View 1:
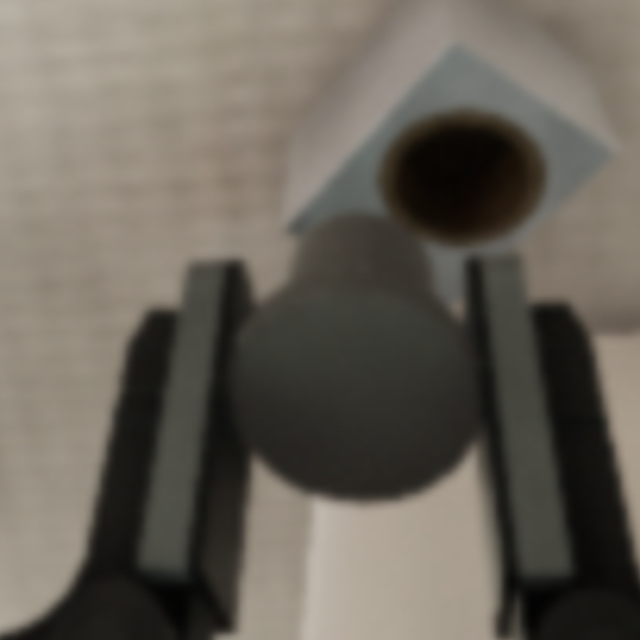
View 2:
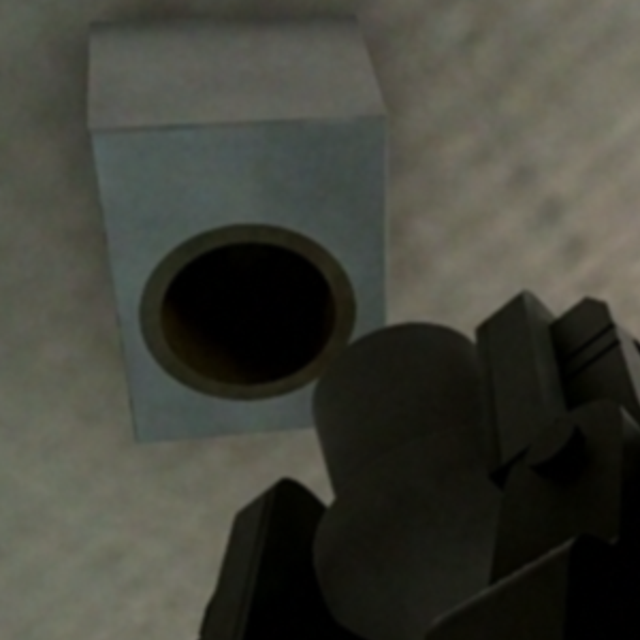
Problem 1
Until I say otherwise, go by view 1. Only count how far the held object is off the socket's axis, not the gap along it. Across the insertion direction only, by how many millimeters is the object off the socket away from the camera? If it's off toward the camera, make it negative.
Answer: -4.8 mm

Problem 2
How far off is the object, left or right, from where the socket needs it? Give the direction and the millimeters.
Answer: 16.6 mm left

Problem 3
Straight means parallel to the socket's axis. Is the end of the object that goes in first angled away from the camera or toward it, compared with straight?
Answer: away
